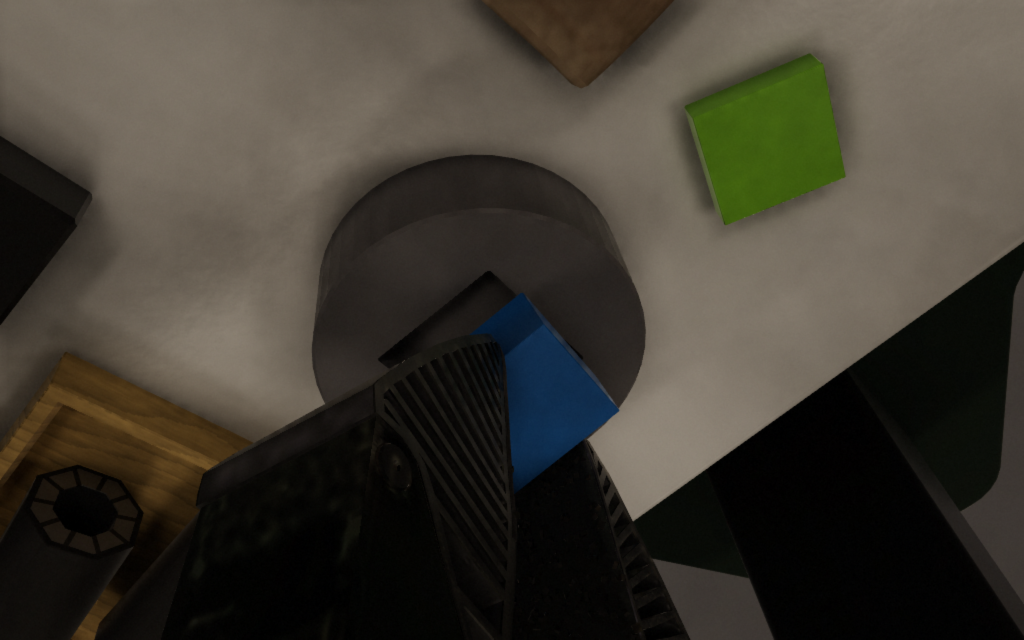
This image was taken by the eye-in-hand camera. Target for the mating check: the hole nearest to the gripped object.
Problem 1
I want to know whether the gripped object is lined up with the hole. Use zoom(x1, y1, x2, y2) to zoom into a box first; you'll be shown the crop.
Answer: zoom(310, 210, 690, 590)
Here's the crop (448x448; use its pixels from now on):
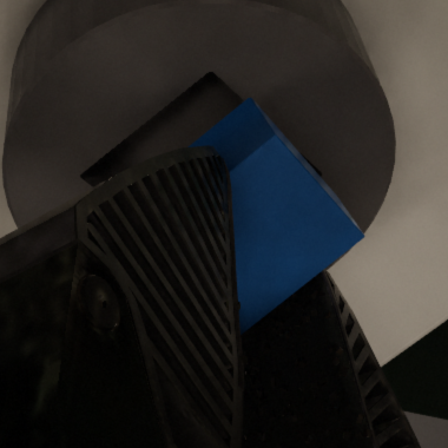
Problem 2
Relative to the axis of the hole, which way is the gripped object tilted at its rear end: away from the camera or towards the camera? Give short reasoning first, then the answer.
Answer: Leading end at [232, 197]
10 mm back along its center line: [252, 233]
If it were straight, that would be at [240, 241]
The difference has a component of 4.5 px towards the camera
At about 5.33 px/mm, that's 4.5 / 5.33 = 0.8 mm
Its rear end leans asin(0.8 / 10) = 5° that way, so its leading end points away from the camera
Final answer: towards
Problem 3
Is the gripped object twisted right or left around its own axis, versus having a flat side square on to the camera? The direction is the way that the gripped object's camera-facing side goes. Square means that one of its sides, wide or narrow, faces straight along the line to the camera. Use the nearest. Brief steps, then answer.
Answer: Across its leading end, its midline runs from [171, 247] to [295, 147]
Square to the camera, that would run from [162, 235] to [302, 159]
So it's rolled about 13° left
Final answer: left
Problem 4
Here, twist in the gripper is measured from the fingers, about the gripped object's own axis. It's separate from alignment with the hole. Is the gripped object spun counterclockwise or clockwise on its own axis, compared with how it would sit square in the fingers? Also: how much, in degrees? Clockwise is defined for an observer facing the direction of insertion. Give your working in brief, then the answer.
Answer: Across its leading end, its midline runs from [171, 247] to [295, 147]
Square in the fingers, that would run from [170, 246] to [295, 147]
So it's rolled about 1° counterclockwise
Final answer: counterclockwise, 1°
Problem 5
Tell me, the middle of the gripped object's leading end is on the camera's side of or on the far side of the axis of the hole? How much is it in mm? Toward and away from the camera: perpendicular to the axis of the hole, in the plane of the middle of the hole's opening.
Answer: camera's side, 0.1 mm
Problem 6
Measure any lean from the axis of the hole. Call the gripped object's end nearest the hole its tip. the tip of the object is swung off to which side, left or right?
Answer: left
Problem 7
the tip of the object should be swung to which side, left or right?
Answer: right
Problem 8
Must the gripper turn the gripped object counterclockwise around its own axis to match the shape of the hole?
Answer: yes
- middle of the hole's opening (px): [203, 175]
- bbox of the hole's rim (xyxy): [78, 70, 323, 267]
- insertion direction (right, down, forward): [-0.12, -0.57, 0.81]
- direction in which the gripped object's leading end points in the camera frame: [-0.28, -0.46, 0.84]
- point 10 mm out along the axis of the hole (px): [209, 216]
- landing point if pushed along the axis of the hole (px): [227, 170]
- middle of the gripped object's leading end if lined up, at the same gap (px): [207, 202]
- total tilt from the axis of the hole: 12°
